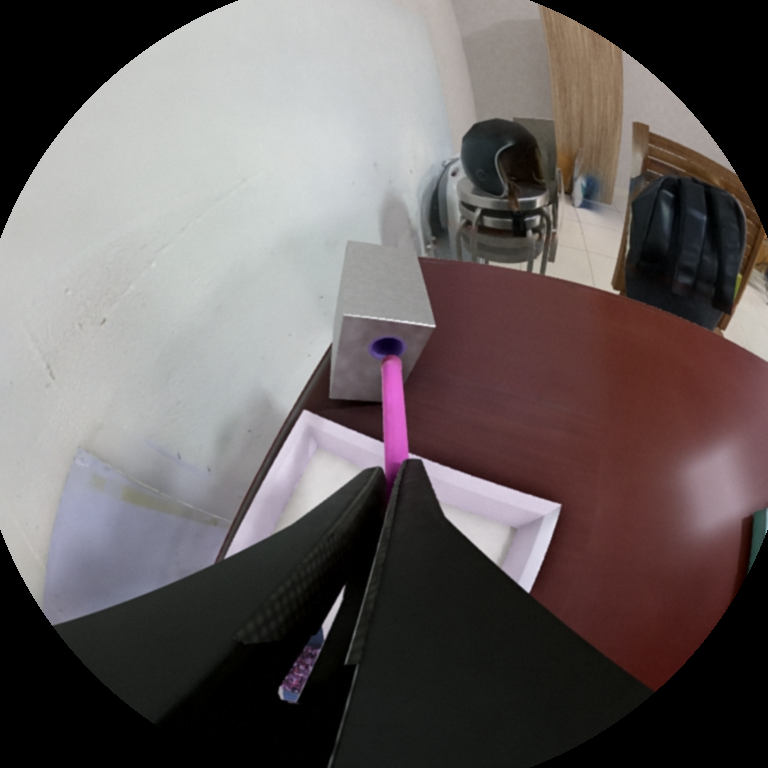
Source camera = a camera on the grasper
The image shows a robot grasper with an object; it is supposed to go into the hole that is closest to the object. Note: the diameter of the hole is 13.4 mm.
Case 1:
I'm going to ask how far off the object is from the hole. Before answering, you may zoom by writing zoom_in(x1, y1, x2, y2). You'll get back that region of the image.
zoom_in(340, 300, 510, 470)
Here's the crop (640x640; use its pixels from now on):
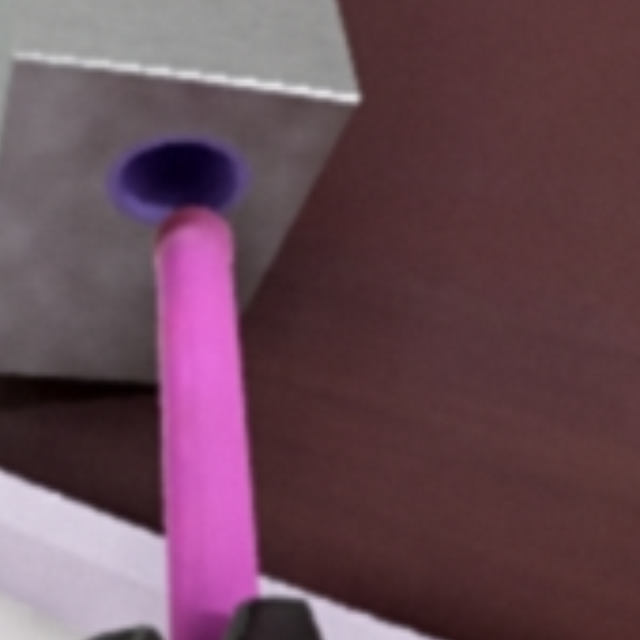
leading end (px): (191, 227)
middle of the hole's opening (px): (178, 182)
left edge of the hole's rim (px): (116, 188)
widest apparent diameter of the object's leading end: 77 px
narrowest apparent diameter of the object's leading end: 54 px
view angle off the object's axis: 45°
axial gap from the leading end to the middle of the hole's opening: 10.1 mm
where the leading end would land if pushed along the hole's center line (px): (184, 152)
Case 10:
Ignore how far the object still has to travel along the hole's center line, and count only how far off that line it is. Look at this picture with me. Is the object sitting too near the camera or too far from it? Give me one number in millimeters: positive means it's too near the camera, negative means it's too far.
+5.1 mm
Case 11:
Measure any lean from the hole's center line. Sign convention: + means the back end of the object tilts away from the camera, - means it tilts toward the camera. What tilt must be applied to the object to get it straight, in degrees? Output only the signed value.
+8
